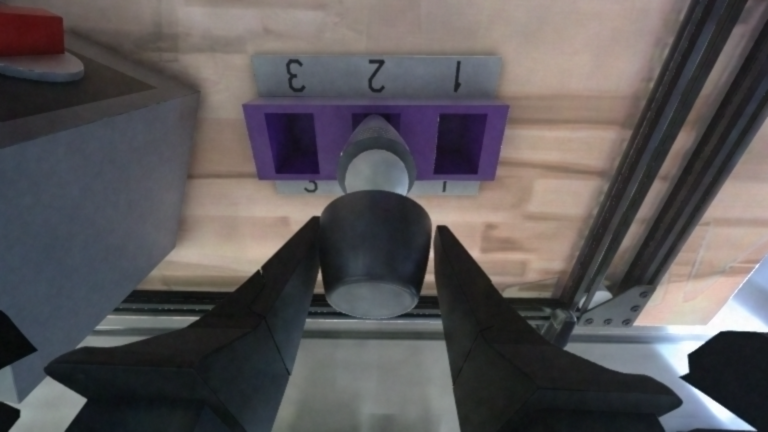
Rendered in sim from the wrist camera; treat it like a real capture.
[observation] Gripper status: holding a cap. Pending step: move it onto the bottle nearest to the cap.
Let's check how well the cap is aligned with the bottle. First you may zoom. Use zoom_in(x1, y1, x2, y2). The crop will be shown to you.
zoom_in(290, 130, 510, 350)
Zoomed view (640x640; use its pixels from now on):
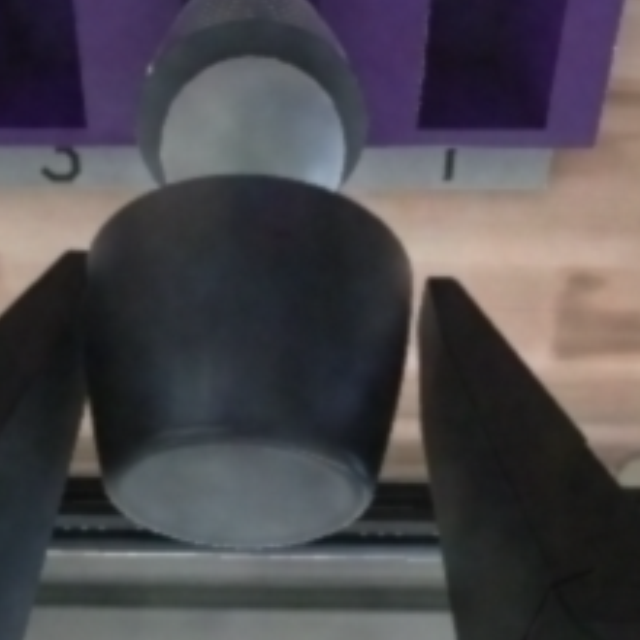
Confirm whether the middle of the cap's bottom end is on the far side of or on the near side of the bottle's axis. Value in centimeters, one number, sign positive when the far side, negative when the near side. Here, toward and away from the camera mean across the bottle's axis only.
0.02
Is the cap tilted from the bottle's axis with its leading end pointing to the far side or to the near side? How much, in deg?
near side, 19.4 degrees
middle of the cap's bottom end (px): (249, 287)
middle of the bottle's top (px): (251, 192)
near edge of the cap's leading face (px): (252, 172)
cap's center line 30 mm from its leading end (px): (236, 490)
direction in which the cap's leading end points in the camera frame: [0.03, -0.76, 0.65]
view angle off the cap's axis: 52.3 degrees
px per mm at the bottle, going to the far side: 5.3
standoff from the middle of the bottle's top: 2.91 cm
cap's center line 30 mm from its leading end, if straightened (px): (243, 436)
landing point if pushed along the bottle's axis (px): (253, 193)
